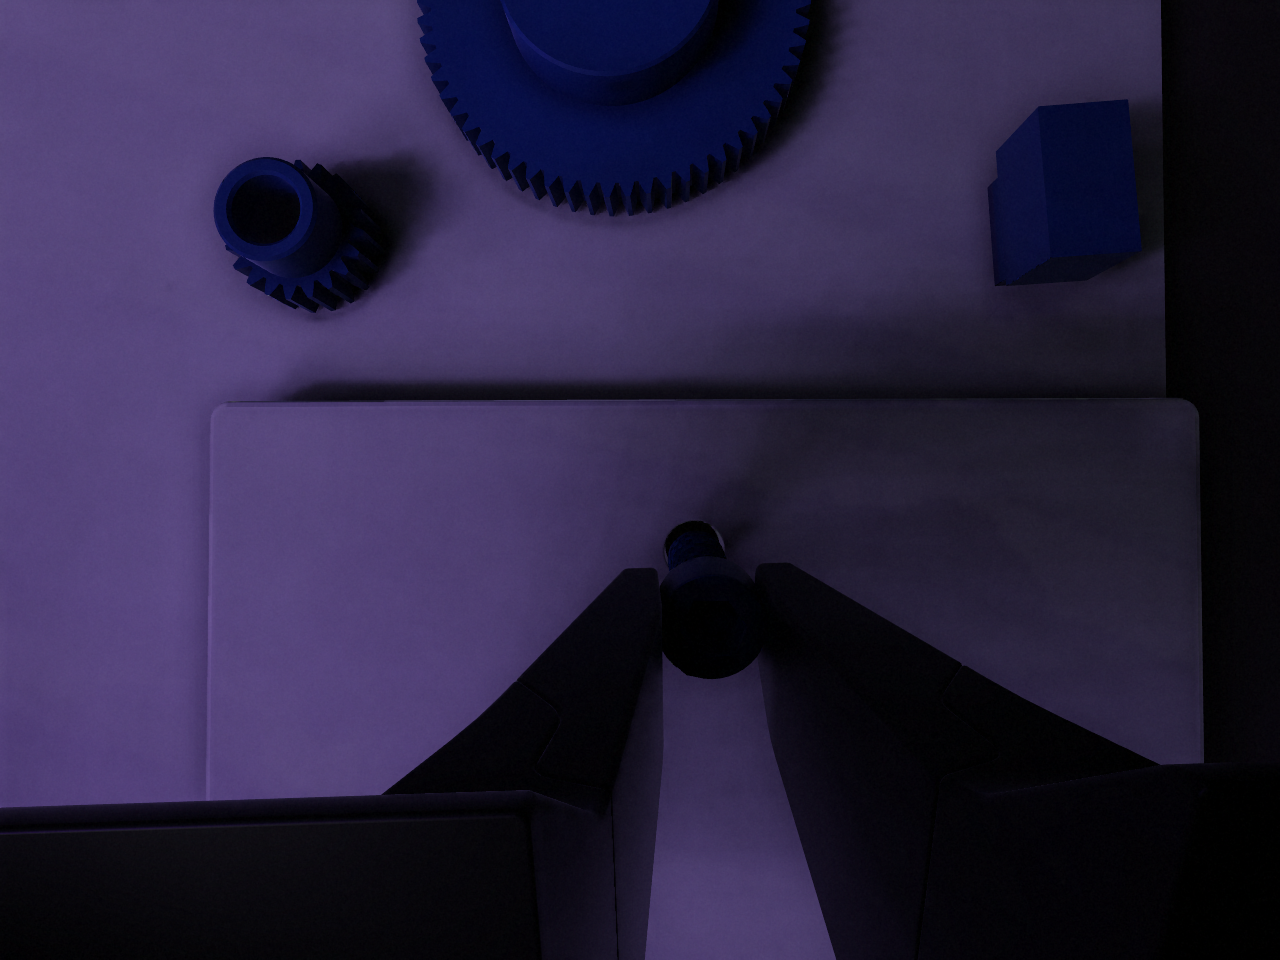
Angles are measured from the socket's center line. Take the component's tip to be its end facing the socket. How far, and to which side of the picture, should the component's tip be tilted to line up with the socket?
2.5° to the right
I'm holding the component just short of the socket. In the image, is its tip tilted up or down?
Up
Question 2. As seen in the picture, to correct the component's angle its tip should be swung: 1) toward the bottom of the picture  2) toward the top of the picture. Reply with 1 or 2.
1
